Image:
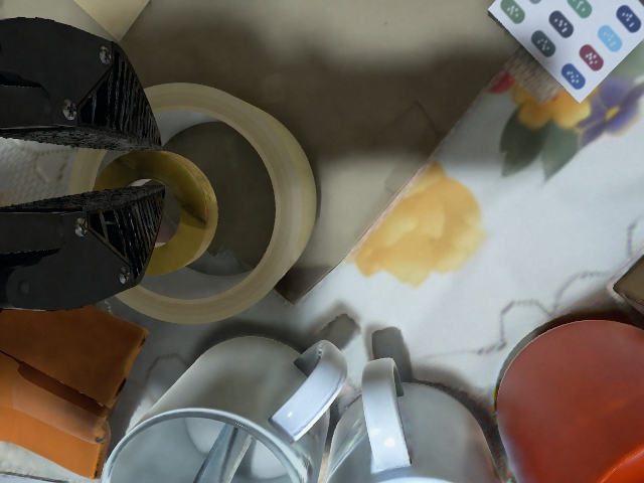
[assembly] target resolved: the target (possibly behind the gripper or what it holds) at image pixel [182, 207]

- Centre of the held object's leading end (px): [161, 211]
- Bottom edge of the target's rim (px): [203, 298]
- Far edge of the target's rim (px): [95, 224]
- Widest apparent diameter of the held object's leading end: 120 px
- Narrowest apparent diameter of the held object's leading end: 109 px
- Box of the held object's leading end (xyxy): [107, 150, 218, 269]
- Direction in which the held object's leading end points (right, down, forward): [0.16, -0.15, 0.98]
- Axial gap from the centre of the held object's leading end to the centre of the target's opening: 4.1 mm
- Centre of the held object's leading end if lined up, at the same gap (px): [178, 208]

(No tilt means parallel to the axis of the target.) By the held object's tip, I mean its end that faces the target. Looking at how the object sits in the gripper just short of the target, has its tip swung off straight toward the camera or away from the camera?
Its tip has swung 2.9° toward the camera.

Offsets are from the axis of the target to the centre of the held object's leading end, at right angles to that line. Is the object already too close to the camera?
No

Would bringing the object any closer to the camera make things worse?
No
